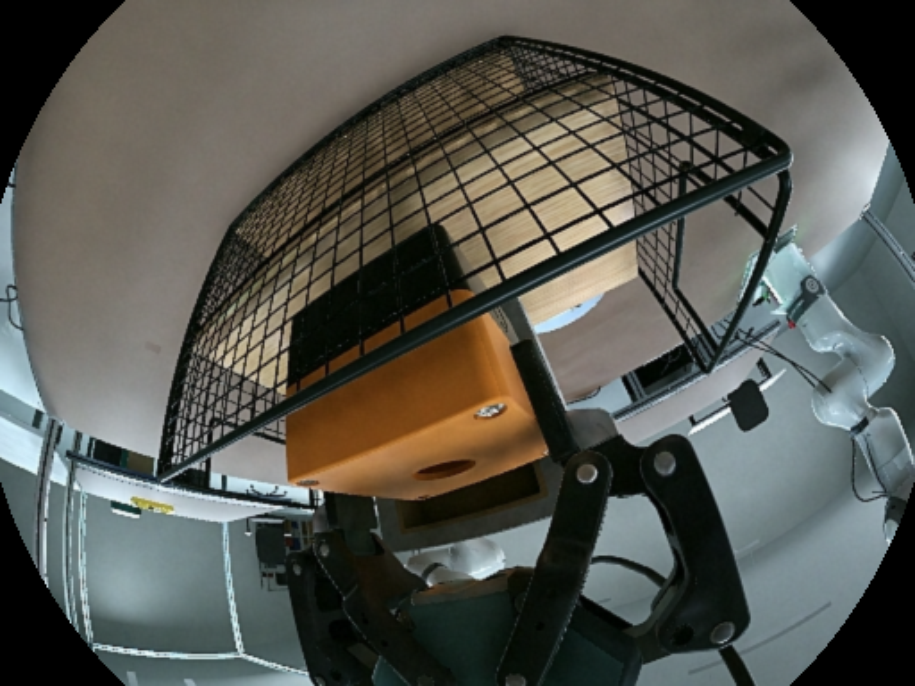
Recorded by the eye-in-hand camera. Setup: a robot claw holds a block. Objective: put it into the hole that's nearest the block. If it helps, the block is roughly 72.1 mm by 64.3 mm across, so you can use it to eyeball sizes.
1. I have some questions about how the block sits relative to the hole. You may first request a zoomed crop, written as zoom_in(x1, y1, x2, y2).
zoom_in(250, 140, 600, 490)
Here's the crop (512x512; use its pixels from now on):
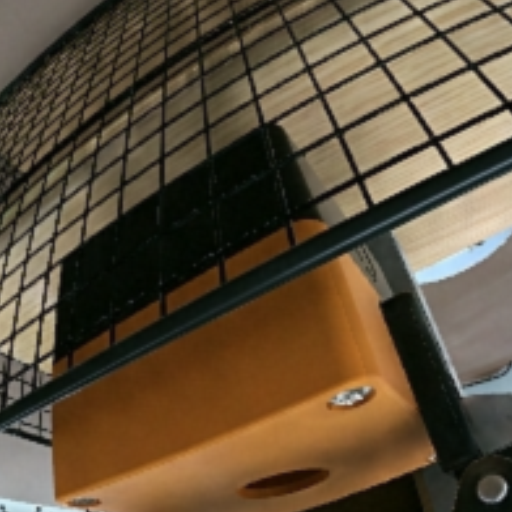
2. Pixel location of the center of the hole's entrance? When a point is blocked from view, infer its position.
[295, 455]
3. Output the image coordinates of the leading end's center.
[318, 401]
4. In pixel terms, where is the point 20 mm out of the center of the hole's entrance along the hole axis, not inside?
[266, 446]
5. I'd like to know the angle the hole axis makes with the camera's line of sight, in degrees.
28.8
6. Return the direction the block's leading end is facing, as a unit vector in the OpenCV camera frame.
[0.45, 0.42, 0.79]
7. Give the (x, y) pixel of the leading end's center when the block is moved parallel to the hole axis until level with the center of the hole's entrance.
[339, 413]
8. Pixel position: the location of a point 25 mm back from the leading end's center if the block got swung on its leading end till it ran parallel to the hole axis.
[280, 379]
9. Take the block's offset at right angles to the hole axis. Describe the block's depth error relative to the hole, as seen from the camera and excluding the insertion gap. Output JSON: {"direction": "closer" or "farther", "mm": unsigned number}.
{"direction": "closer", "mm": 9.4}
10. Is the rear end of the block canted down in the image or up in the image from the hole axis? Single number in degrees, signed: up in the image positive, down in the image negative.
0.1
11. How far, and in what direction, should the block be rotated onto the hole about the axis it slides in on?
1.7 degrees clockwise
